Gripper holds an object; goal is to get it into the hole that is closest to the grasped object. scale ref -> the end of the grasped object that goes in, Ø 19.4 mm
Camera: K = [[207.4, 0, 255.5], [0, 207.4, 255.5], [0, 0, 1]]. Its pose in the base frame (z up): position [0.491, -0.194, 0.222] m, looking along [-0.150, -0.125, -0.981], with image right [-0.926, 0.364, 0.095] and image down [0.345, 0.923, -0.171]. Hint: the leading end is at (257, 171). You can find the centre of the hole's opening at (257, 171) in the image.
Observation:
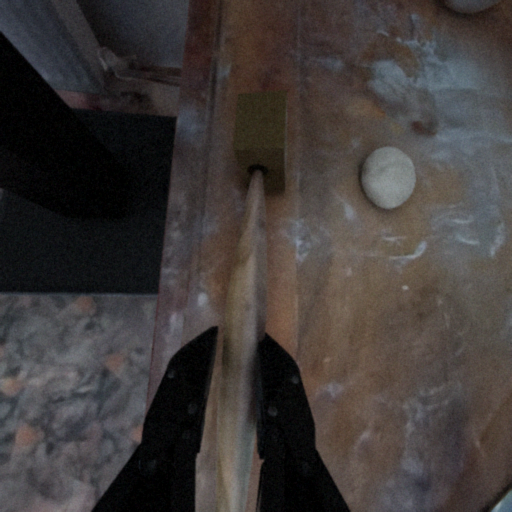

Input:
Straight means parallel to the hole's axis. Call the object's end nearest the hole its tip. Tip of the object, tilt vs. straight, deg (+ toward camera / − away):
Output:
-3°

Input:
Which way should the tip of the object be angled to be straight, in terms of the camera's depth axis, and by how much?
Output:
Toward the camera, 3°

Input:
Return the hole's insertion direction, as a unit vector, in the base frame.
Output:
[-0.43, -0.90, 0.00]

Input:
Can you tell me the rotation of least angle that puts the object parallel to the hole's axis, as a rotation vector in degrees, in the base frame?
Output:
[-3, 1, 1]

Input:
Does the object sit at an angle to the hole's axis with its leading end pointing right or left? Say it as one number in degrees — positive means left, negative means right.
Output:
0

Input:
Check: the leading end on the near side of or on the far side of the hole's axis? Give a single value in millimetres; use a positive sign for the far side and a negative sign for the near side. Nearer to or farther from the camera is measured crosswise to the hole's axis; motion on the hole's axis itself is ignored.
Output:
-3

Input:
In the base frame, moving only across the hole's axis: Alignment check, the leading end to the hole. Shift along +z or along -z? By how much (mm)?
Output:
-z, 3 mm

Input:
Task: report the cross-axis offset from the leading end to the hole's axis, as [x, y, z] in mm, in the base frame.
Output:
[-0.2, 0.1, -2.6]
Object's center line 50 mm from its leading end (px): (253, 220)
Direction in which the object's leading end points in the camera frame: [0.07, -0.97, 0.23]
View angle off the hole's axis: 58°
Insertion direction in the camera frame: [0.07, -0.98, 0.18]
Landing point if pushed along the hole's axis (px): (257, 169)
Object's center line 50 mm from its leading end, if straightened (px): (254, 221)
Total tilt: 3°
